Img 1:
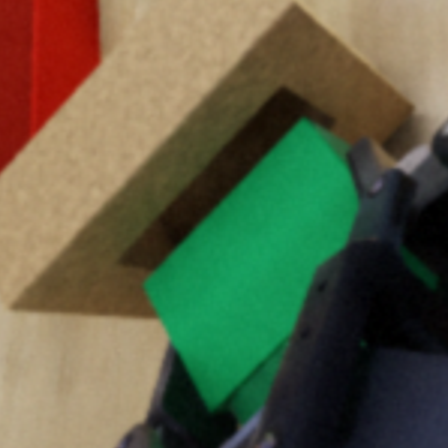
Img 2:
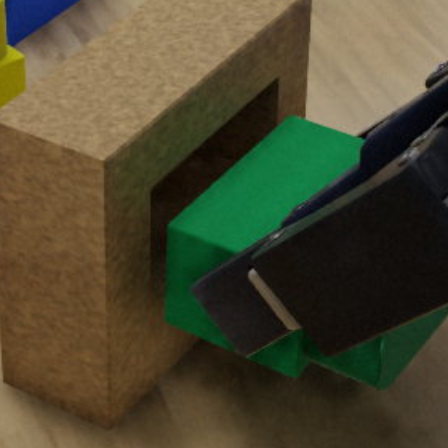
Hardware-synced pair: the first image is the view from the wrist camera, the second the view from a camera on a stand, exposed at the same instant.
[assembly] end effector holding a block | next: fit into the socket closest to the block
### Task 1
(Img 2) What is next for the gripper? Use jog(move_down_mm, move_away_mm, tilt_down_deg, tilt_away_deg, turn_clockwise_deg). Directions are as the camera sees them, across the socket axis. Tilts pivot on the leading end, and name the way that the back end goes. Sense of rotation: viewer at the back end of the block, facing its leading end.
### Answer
jog(-7.1, -3.4, -1, 0, -1)
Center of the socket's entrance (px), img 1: [232, 188]
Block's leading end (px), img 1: [252, 211]
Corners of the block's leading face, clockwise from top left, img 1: [304, 116], [351, 145], [207, 292], [140, 285]
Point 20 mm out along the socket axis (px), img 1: [269, 243]
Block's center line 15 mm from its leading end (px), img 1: [280, 252]
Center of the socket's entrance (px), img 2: [216, 181]
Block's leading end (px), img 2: [229, 215]
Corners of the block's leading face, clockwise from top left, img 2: [167, 224], [291, 113], [284, 207], [164, 323]
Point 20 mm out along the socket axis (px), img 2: [283, 205]
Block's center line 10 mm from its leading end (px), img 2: [263, 227]
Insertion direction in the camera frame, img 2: [-0.80, -0.28, 0.53]
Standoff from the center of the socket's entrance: 5.2 mm
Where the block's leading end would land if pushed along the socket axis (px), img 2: [212, 209]
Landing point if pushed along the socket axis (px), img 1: [243, 198]

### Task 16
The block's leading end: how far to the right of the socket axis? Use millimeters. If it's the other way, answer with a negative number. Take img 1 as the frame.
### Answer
0.9

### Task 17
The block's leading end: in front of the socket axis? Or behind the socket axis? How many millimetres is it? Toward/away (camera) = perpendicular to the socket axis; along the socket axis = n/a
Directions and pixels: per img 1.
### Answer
7.9 mm behind

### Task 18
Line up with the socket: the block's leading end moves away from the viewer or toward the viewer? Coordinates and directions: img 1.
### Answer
Toward
